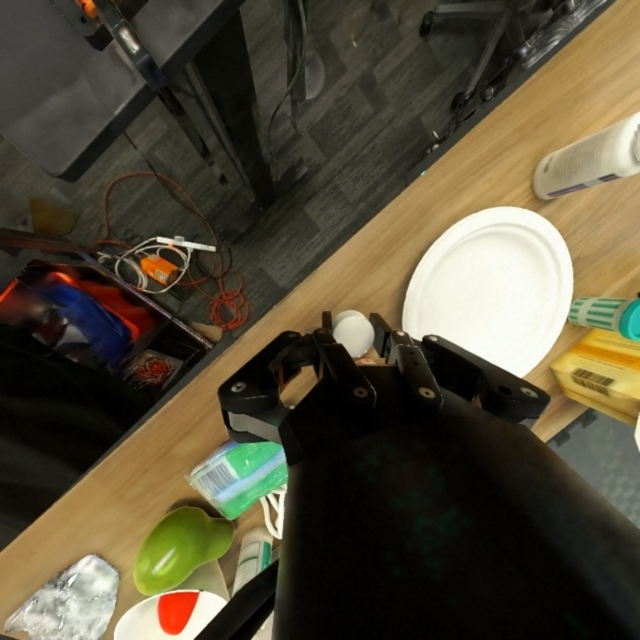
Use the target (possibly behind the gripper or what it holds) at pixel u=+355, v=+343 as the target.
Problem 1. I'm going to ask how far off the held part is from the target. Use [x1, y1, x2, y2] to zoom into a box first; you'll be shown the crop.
[280, 270, 390, 380]
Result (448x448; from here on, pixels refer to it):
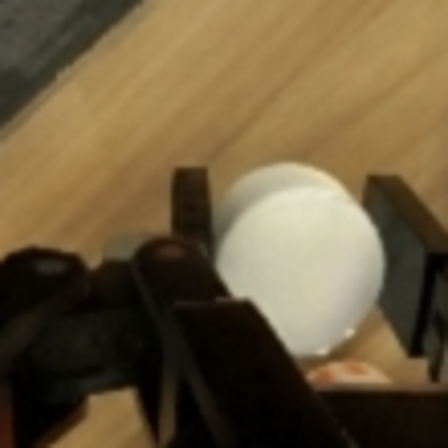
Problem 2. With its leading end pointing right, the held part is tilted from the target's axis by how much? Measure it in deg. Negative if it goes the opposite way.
7.0
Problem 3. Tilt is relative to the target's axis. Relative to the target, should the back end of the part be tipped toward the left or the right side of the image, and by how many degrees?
Toward the right side, 7.0 degrees
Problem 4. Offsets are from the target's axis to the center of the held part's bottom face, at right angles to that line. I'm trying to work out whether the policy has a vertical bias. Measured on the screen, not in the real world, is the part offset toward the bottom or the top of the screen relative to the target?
Top
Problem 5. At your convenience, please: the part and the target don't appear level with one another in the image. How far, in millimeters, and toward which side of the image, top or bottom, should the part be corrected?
Toward the bottom, 17.1 mm
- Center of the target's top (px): [306, 298]
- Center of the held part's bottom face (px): [283, 239]
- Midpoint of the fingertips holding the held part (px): [281, 210]
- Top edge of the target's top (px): [308, 235]
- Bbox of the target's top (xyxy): [242, 235, 367, 359]
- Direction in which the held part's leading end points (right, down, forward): [-0.02, -0.28, 0.96]
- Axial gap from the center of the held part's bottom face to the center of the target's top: 9.7 mm
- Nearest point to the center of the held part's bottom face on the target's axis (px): [320, 313]
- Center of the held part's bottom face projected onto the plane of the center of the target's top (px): [271, 227]
